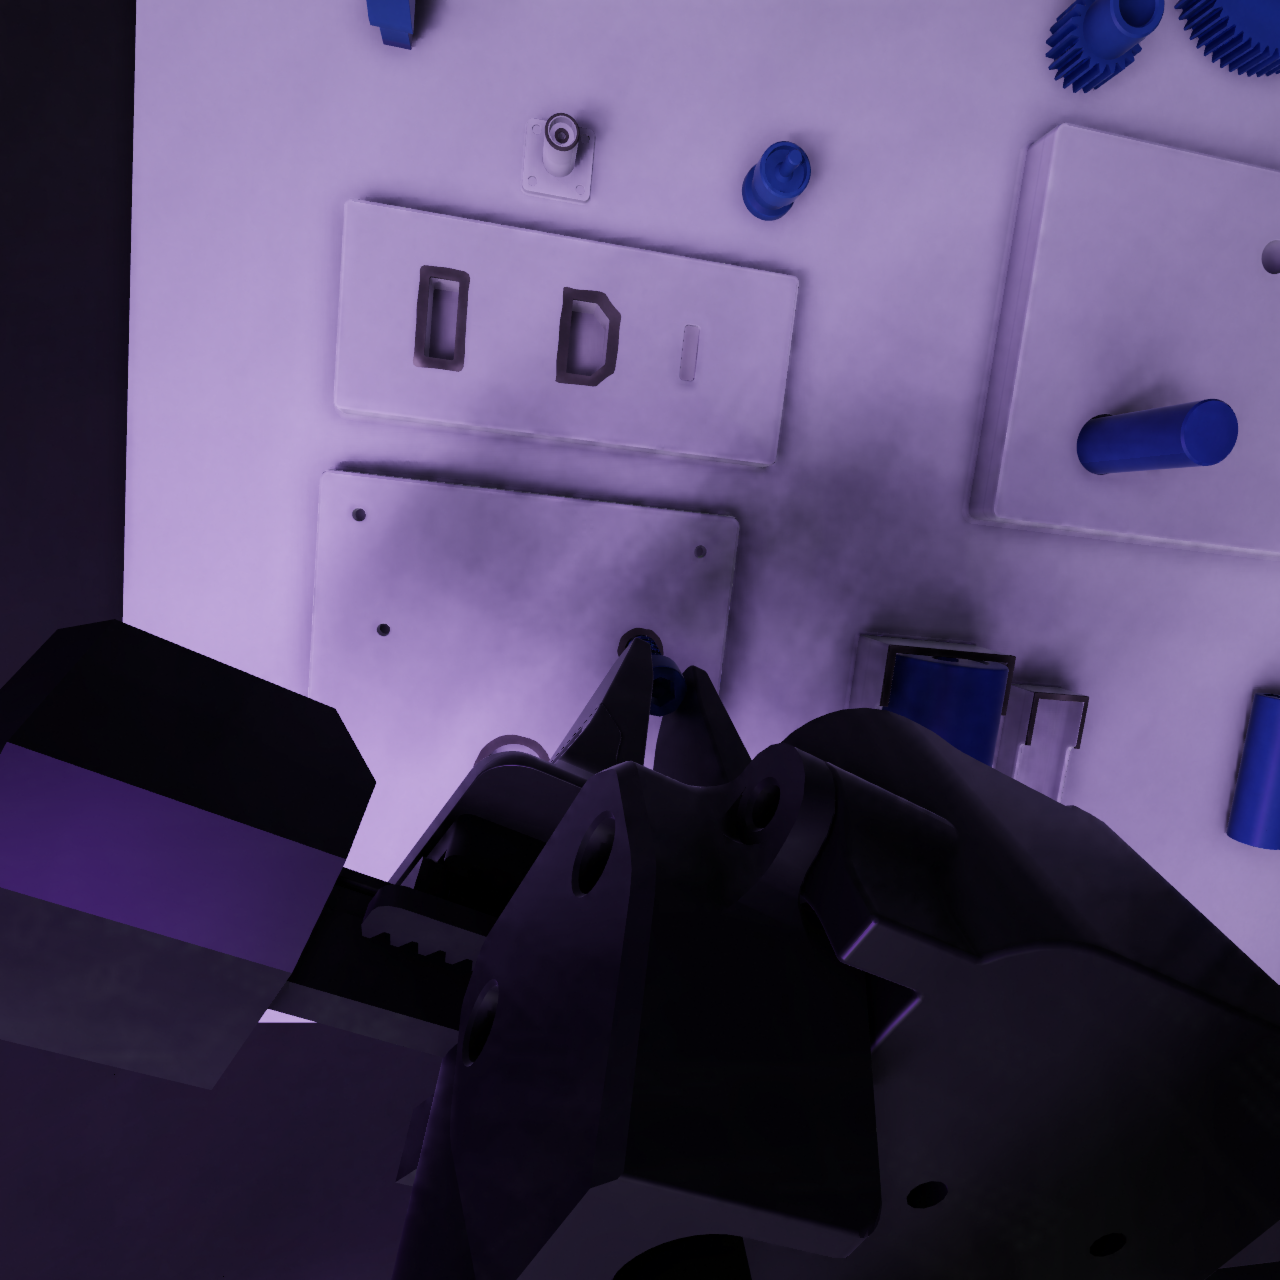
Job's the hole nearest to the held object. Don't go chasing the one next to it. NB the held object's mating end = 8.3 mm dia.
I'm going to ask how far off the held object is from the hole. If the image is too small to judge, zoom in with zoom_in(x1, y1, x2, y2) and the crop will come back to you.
zoom_in(580, 610, 690, 720)
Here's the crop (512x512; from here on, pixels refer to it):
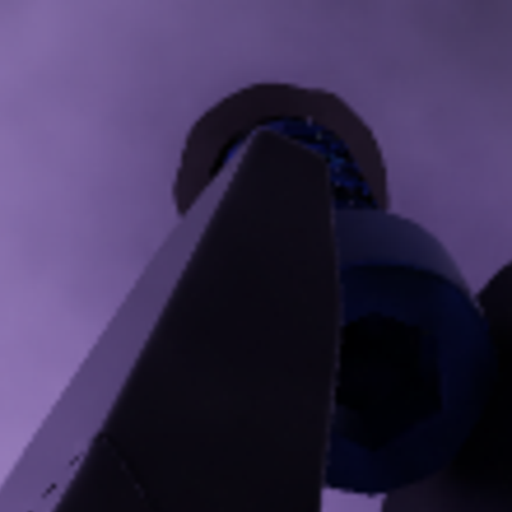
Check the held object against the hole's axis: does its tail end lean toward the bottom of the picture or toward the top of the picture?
down
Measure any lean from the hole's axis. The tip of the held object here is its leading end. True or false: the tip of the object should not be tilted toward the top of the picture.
True
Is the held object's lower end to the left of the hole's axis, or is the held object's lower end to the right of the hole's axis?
left
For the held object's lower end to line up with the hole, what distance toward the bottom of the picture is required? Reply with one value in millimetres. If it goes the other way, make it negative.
+2.0
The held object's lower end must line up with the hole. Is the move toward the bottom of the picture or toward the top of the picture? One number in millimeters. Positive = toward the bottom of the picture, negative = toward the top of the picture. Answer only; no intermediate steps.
+2.0
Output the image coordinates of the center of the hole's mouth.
x=281, y=188
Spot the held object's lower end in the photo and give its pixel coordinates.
x=286, y=183
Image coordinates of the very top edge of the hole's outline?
x=281, y=114
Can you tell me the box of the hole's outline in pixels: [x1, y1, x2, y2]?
[208, 114, 354, 261]
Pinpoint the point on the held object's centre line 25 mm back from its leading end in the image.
x=353, y=350
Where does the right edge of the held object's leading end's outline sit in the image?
x=357, y=181
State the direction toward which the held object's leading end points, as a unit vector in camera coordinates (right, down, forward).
[-0.13, -0.33, 0.94]
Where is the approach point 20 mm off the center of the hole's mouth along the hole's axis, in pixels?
x=339, y=248
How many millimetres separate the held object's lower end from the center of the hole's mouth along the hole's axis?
Unclear when looking along the axis: probably 0 to 22 mm. A side view would help.
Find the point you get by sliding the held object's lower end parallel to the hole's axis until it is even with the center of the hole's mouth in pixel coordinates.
x=259, y=156
